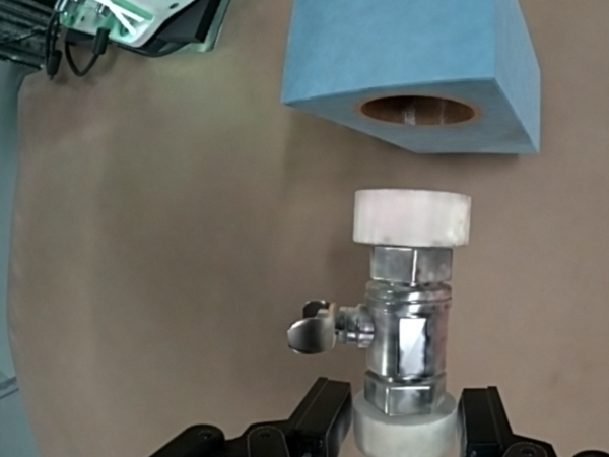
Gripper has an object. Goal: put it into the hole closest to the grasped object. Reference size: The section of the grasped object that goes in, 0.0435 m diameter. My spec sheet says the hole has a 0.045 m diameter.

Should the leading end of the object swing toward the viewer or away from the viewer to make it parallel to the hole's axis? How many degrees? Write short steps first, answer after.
If it were straight, the object would be seen about 87° from end-on
It's seen about 86° from end-on
Its rear end leans 87 - 86 = 1° toward the viewer, so its leading end points away from the viewer
So: toward, 1°

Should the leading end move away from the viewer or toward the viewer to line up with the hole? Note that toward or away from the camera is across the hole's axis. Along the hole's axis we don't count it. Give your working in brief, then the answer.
Leading end at (413, 194), hole at (417, 112)
Gap along the axis ≈ 33.2 mm
Pushed straight in, it lands at (417, 109)
Its miss has a component of 2.7 px toward the viewer
Scale that way ≈ 0.65 px/mm
Offset = 2.7 / 0.65 = 4.2 mm
So: away

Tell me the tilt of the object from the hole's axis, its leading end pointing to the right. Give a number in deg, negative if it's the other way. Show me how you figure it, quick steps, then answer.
Leading end at (413, 194)
50 mm back along its center line: (407, 323)
If it were straight, that would be at (409, 323)
The difference has a component of 1.3 px to the left
At about 2.55 px/mm, that's 1.3 / 2.55 = 0.5 mm
Its rear end leans asin(0.5 / 50) = 1° that way, so its leading end points to the right
So: 1
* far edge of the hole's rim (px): (417, 124)
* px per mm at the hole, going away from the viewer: 0.6
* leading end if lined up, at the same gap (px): (413, 194)
